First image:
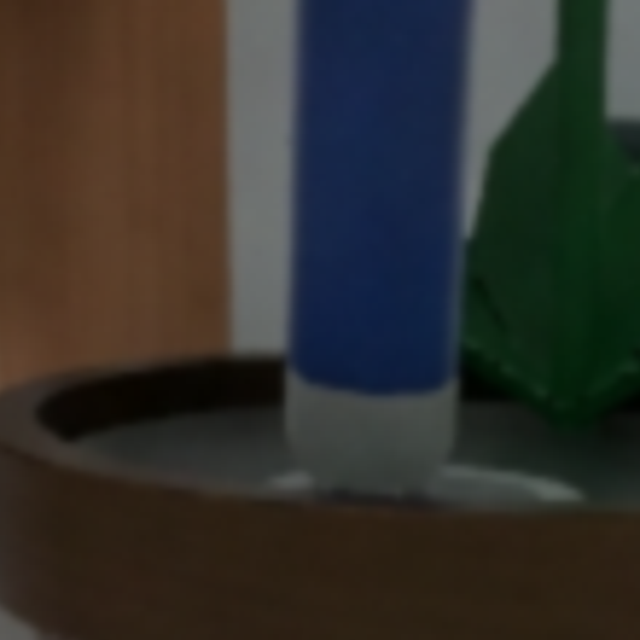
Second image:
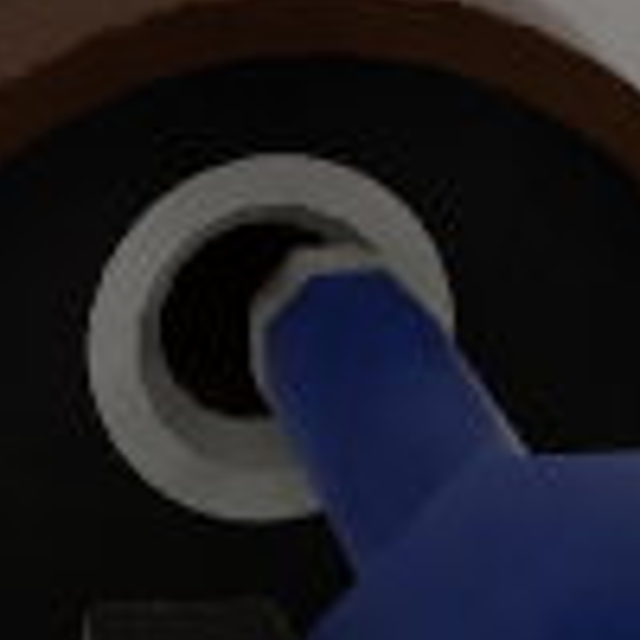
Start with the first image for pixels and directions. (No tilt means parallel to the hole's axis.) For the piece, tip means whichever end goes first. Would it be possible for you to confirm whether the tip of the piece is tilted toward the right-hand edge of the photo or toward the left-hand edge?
It is tilted toward the left-hand edge.

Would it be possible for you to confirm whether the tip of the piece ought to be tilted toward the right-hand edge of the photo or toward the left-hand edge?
It ought to be tilted toward the right-hand edge.

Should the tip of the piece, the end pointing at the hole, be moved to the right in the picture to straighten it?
Yes

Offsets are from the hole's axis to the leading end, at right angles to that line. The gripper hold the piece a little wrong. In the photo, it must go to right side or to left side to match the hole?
Right side

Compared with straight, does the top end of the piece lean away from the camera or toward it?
toward

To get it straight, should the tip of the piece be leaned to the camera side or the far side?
Lean it 8° to the camera side.

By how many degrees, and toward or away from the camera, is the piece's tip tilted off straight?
8 degrees, away from the camera.
